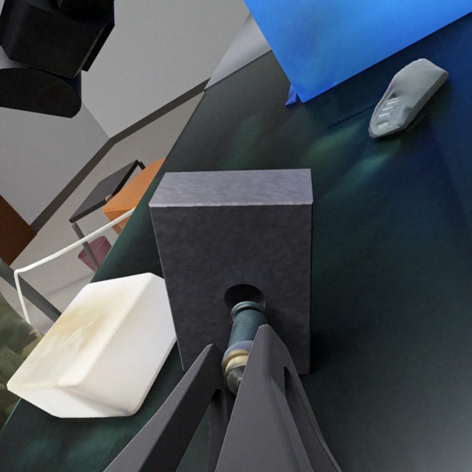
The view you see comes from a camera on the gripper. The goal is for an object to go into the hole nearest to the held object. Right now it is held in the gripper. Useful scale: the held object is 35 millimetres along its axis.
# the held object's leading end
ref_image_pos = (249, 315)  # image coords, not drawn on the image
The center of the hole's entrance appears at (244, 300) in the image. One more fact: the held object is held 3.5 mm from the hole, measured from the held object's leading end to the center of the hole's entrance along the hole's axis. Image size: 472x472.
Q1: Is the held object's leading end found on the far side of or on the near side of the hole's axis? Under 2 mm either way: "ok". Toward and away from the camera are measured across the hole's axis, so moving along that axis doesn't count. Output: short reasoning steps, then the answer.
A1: Leading end at (249, 315), hole at (244, 300)
Gap along the axis ≈ 3.5 mm
Pushed straight in, it lands at (250, 309)
Its miss has a component of 8.2 px to the far side
Scale that way ≈ 1.94 px/mm
Offset = 8.2 / 1.94 = 4.2 mm
=> far side
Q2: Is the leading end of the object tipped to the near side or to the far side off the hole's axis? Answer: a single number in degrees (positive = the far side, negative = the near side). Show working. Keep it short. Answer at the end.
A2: Leading end at (249, 315)
20 mm back along its center line: (245, 352)
If it were straight, that would be at (245, 355)
The difference has a component of 3.2 px to the near side
At about 2.0 px/mm, that's 3.2 / 2.0 = 1.6 mm
Its rear end leans asin(1.6 / 20) = 5° that way, so its leading end points to the far side
=> 5
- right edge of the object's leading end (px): (268, 318)
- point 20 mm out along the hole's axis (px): (240, 338)
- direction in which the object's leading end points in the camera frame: [0.10, -0.48, 0.87]
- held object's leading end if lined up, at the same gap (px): (244, 306)
